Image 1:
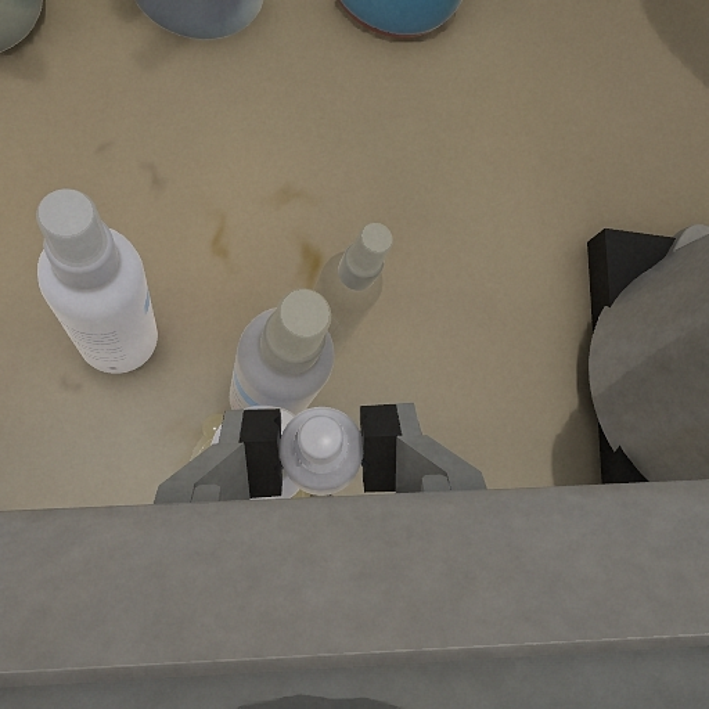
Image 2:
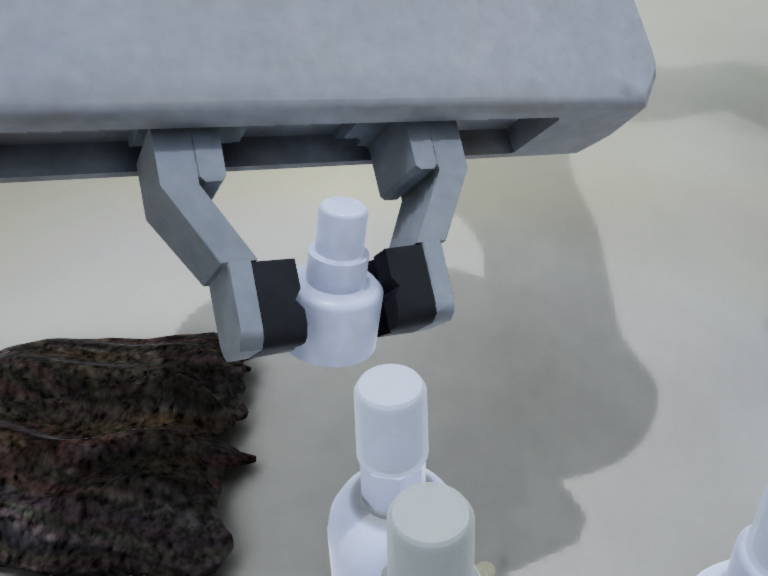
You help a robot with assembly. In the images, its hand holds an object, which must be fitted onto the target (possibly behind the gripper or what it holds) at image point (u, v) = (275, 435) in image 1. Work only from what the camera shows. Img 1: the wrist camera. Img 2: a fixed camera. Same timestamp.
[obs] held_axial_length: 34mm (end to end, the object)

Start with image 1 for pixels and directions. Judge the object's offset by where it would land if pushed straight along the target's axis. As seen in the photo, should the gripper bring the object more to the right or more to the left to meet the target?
It should bring it more to the left.
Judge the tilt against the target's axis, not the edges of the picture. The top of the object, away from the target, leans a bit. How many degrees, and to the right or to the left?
10° to the left
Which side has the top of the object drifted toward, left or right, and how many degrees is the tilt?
Left, 10°
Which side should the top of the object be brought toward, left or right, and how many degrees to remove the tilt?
Right, 10°
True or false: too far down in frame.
True
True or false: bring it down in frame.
False
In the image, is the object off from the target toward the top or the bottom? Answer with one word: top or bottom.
bottom
